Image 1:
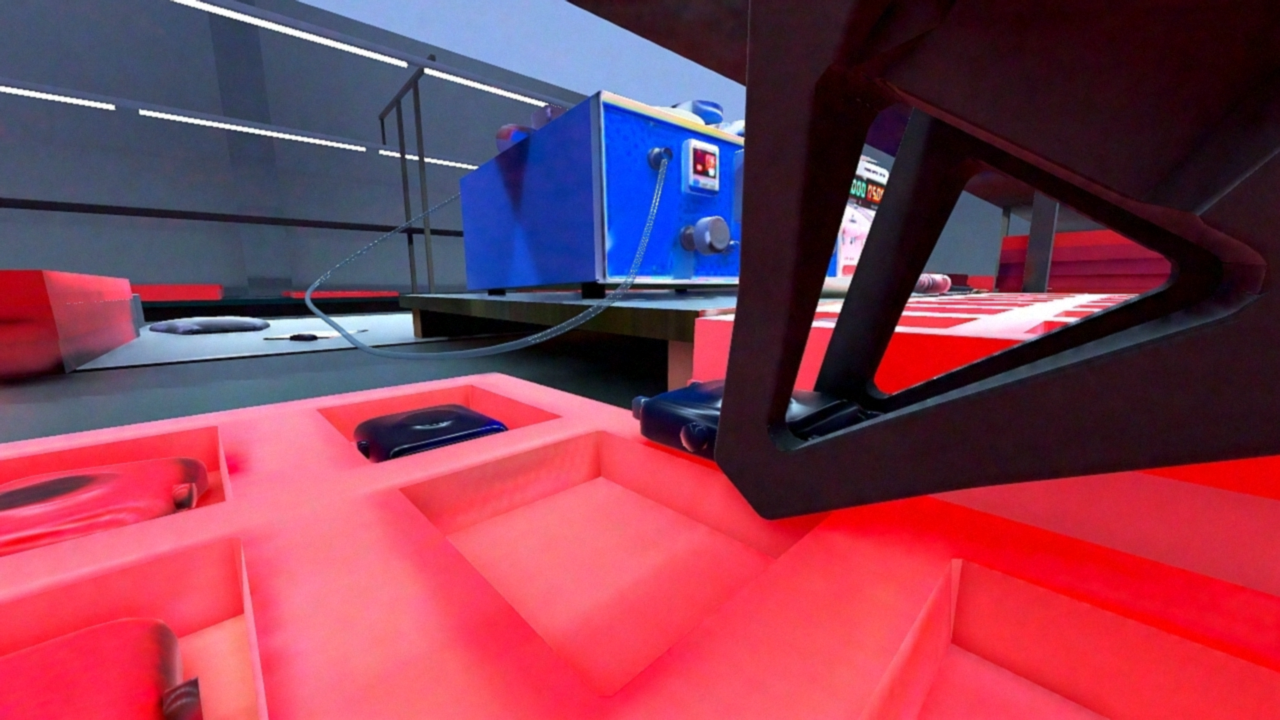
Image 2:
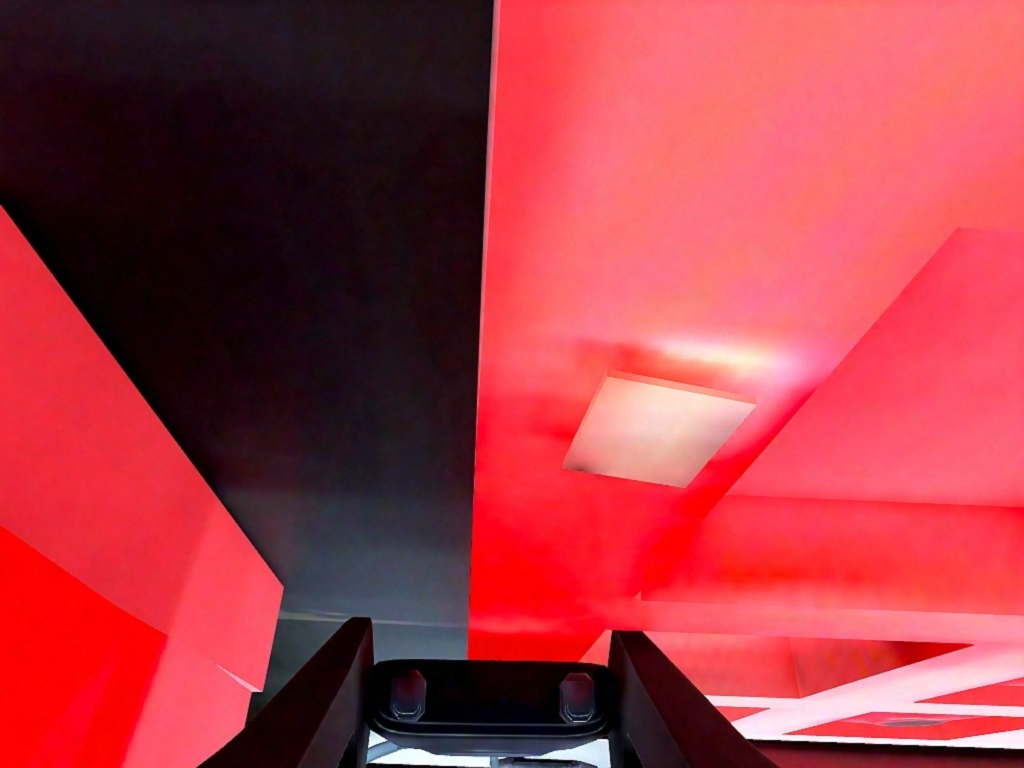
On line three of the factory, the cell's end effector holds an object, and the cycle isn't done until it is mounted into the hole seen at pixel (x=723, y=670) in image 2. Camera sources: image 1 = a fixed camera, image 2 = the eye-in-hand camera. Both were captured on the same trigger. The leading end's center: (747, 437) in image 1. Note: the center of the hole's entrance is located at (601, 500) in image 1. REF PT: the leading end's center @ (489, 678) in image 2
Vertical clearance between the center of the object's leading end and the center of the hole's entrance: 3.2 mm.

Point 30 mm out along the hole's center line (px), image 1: (598, 328)
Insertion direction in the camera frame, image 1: [0.01, 0.99, 0.17]
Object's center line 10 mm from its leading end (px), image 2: (487, 751)
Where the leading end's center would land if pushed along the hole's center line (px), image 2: (490, 656)
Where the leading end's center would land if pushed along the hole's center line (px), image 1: (746, 451)
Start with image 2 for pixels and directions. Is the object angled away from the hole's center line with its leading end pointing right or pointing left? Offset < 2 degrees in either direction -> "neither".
neither
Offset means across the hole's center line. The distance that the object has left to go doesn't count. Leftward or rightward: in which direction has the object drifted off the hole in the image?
Leftward
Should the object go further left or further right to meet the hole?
right
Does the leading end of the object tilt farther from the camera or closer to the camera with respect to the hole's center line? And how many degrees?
1 degree closer
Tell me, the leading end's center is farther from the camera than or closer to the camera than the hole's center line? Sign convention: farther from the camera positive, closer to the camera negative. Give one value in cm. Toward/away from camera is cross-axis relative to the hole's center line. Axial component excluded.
-1.07
